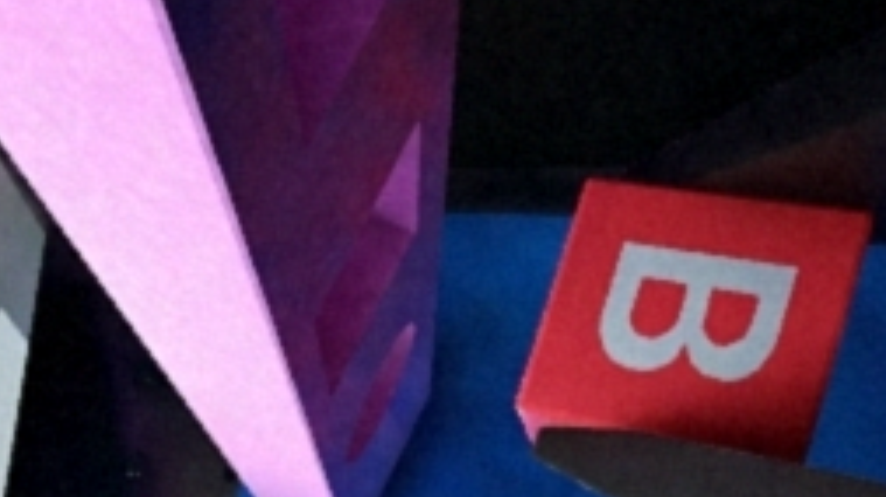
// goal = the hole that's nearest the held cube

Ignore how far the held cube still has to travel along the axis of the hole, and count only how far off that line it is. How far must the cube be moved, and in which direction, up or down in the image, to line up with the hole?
2 mm down
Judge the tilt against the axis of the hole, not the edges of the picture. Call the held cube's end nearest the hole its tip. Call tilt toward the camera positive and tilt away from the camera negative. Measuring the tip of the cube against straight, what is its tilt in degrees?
-8°
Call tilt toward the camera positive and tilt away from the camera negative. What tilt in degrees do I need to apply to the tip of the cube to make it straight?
+8°
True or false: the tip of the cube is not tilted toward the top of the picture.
True
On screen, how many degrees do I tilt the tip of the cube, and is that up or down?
10°, up
